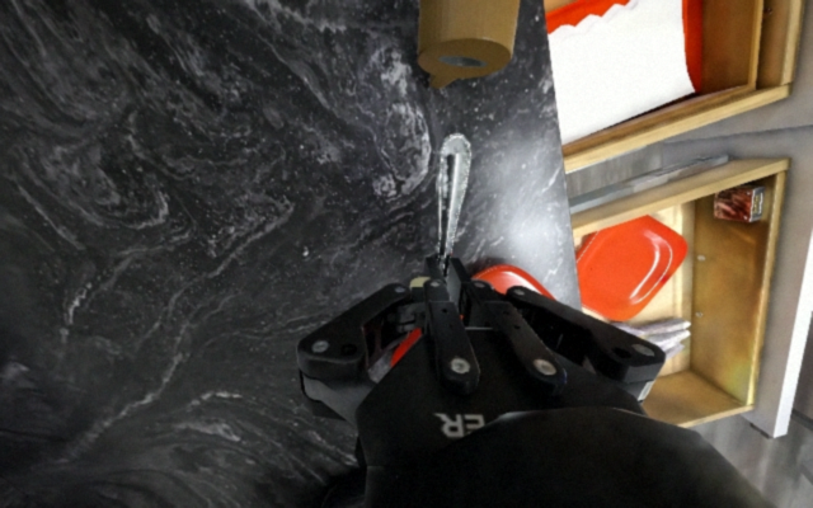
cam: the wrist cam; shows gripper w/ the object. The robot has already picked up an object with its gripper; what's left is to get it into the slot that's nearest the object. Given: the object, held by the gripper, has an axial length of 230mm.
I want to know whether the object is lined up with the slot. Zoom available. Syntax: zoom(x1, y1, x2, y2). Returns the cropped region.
zoom(330, 0, 580, 250)
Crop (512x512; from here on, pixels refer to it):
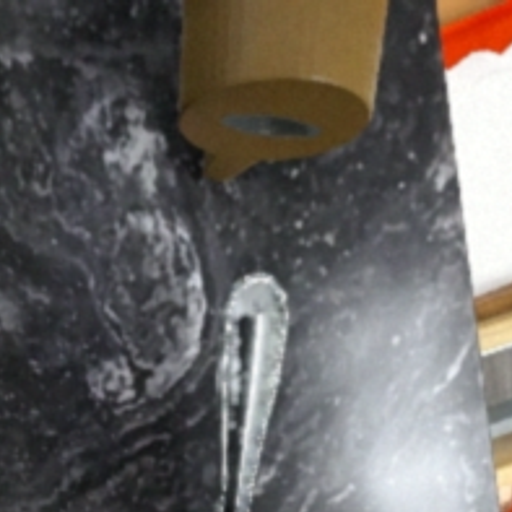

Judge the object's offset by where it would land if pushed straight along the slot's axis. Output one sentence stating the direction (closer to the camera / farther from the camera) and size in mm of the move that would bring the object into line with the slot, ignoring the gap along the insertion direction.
Move it 2.5 mm closer to the camera.

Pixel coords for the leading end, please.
(260, 271)

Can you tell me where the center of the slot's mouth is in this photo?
(271, 126)

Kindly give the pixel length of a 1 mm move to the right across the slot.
4.1

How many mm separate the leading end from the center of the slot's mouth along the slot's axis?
32.5 mm

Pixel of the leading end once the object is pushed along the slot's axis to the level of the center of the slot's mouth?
(272, 130)

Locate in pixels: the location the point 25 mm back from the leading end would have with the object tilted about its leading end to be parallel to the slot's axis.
(251, 367)
